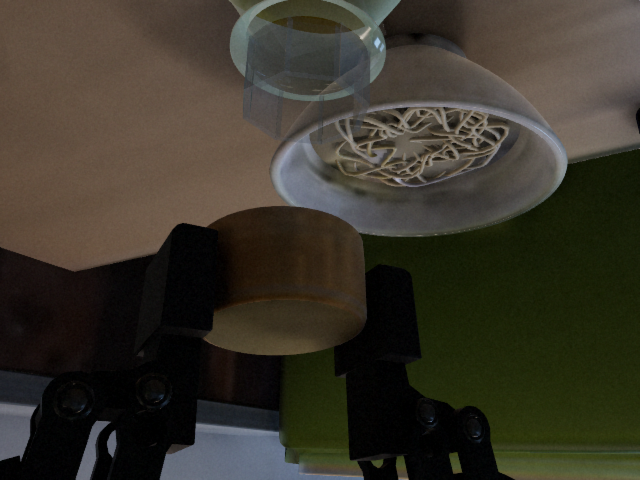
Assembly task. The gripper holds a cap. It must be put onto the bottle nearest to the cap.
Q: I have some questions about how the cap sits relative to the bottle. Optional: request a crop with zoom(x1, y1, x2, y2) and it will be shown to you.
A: zoom(70, 0, 460, 390)
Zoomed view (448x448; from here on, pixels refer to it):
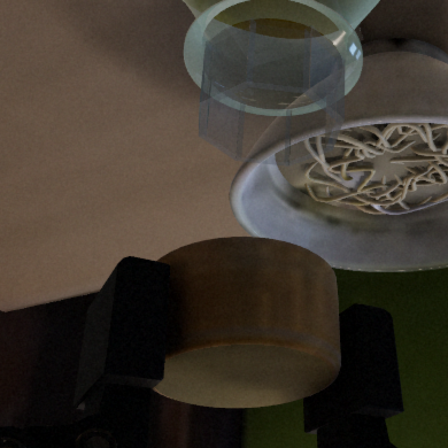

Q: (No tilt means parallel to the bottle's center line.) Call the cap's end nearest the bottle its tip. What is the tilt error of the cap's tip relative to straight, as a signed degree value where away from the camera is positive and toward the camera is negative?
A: +8°

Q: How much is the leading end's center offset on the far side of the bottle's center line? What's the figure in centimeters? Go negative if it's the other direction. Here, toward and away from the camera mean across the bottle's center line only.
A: 0.51

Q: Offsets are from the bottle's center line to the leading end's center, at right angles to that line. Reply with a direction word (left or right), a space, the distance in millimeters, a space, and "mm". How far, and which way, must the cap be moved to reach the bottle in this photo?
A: right 2.9 mm

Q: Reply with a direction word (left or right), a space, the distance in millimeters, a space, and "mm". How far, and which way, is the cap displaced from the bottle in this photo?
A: left 2.9 mm

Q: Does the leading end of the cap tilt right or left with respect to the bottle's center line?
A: Left

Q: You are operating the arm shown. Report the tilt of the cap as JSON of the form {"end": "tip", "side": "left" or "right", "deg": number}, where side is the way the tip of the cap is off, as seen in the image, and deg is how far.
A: {"end": "tip", "side": "left", "deg": 5}
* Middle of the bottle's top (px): x=269, y=128
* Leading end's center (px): x=240, y=285
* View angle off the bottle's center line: 57°
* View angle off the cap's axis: 62°
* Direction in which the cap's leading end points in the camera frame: [-0.05, -0.88, 0.48]
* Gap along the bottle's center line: 2.74 cm
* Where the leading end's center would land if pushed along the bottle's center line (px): x=251, y=142
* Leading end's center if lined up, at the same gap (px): x=259, y=276
